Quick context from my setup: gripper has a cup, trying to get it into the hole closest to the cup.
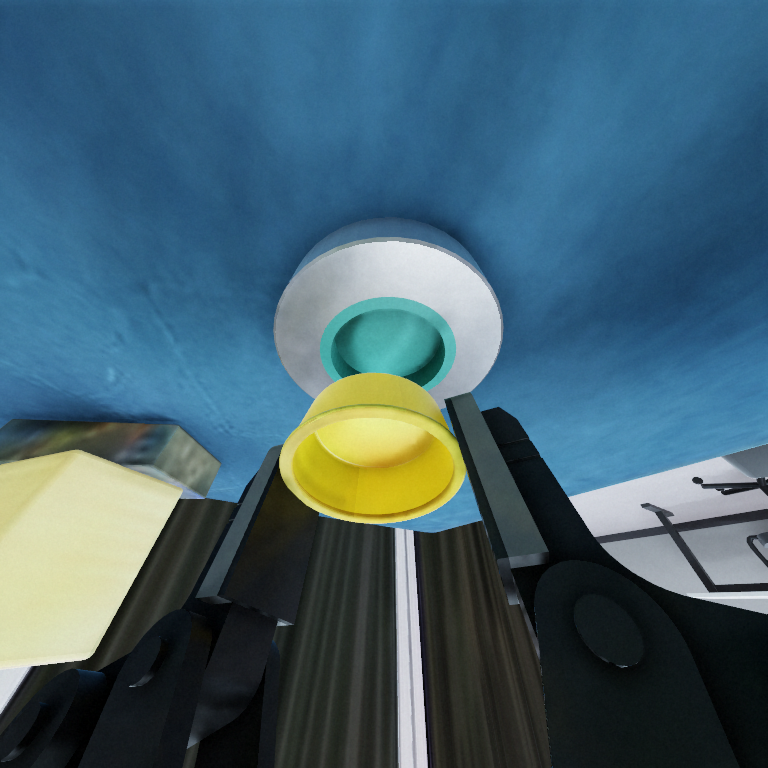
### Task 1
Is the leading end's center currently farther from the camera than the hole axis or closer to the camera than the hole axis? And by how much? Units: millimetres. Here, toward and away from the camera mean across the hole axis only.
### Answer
0 mm
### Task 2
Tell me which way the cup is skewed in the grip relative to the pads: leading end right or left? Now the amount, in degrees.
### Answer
0 degrees
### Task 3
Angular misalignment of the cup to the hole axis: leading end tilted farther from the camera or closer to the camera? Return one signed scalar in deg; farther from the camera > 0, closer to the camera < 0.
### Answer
13
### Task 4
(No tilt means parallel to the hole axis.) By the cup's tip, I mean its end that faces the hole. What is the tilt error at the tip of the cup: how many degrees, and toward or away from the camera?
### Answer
13° away from the camera
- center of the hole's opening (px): [387, 359]
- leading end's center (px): [375, 426]
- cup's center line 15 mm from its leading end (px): [373, 466]
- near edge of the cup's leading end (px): [375, 370]
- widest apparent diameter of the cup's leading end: 132 px
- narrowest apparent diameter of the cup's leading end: 96 px
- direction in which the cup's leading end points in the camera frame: [0.00, -0.57, 0.82]
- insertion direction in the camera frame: [0.01, -0.74, 0.67]
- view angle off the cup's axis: 45 degrees
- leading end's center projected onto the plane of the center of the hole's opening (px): [377, 358]
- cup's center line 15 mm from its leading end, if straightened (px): [374, 472]
